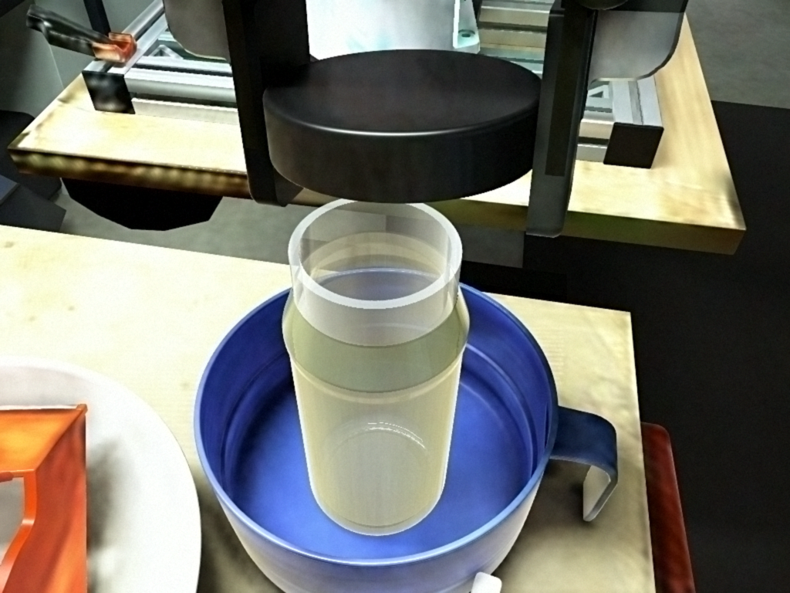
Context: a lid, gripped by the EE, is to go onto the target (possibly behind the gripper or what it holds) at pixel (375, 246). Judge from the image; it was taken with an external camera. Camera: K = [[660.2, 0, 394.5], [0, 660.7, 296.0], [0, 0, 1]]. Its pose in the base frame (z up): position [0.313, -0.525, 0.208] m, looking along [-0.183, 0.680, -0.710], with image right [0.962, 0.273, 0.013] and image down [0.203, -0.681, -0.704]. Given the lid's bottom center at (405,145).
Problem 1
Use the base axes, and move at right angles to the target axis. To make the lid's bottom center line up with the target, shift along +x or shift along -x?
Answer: -x

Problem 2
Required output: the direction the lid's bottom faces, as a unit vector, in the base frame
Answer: [0.09, -0.18, -0.98]

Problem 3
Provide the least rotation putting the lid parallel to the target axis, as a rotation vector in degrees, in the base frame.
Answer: [10, 5, 0]

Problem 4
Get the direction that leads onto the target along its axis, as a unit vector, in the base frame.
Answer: [0.00, 0.00, -1.00]

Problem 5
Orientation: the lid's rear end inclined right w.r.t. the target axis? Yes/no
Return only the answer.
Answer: no

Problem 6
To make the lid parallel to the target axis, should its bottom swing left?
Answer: yes

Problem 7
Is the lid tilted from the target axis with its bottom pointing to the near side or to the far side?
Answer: near side

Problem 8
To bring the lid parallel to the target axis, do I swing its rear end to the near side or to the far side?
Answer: near side

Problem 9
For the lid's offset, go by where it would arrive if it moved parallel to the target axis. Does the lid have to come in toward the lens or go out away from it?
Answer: out
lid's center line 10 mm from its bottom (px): (404,91)
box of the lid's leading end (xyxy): [270, 102, 541, 204]
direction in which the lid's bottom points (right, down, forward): [0.02, 0.83, 0.56]
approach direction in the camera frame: [-0.01, 0.70, 0.71]
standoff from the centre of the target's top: 0.0332 m
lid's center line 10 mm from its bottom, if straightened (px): (406,95)
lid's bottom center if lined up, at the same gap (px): (374,117)
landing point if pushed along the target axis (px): (401,274)
